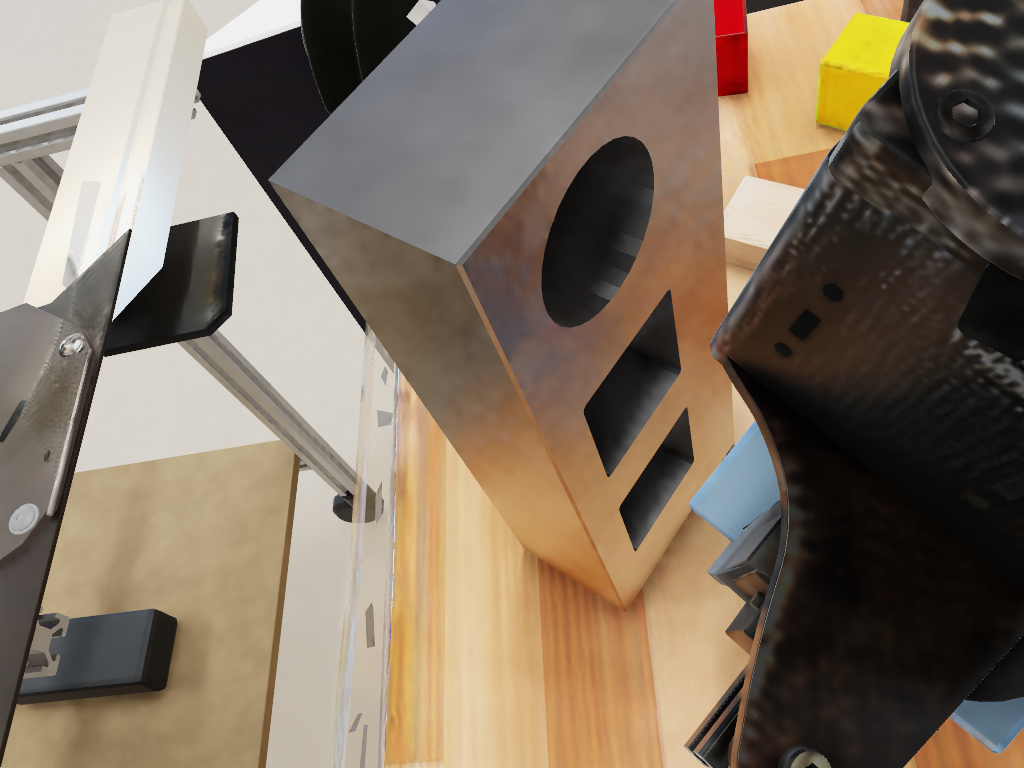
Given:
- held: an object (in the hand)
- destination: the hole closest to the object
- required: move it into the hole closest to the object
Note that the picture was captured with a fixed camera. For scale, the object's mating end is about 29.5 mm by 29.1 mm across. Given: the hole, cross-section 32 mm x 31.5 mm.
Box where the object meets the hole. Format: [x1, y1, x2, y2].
[450, 70, 900, 520]
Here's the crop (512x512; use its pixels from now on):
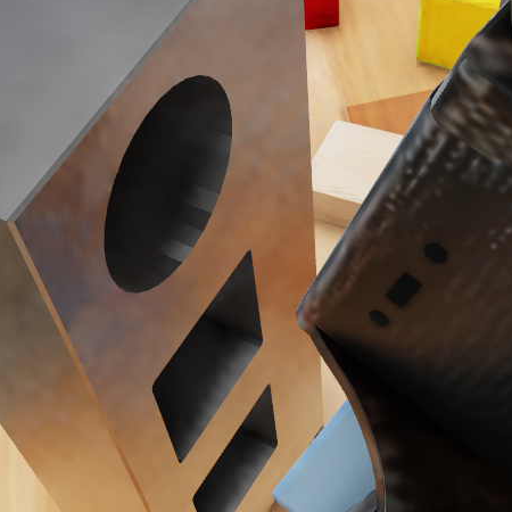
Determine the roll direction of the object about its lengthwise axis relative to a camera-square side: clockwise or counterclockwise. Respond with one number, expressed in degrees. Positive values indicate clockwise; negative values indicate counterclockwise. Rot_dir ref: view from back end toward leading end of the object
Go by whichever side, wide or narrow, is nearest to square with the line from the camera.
3
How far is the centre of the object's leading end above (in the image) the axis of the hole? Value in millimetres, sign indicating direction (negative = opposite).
-2.1
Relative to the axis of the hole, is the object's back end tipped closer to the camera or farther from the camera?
farther
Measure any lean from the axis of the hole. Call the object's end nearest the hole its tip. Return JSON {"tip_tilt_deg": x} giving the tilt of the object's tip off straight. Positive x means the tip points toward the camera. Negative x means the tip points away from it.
{"tip_tilt_deg": 9}
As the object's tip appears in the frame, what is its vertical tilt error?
Tip tilted up
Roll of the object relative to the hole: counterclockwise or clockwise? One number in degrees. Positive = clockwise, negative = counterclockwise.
-18
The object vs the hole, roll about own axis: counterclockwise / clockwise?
counterclockwise
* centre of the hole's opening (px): (213, 362)
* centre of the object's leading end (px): (327, 430)
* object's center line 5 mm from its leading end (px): (352, 449)
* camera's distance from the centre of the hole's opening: 17.2 cm
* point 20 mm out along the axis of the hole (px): (311, 409)
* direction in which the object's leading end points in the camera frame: [-0.74, -0.60, 0.31]
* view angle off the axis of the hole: 69°
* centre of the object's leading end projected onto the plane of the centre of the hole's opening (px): (208, 372)
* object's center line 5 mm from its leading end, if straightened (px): (354, 443)
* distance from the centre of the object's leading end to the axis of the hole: 2.1 mm
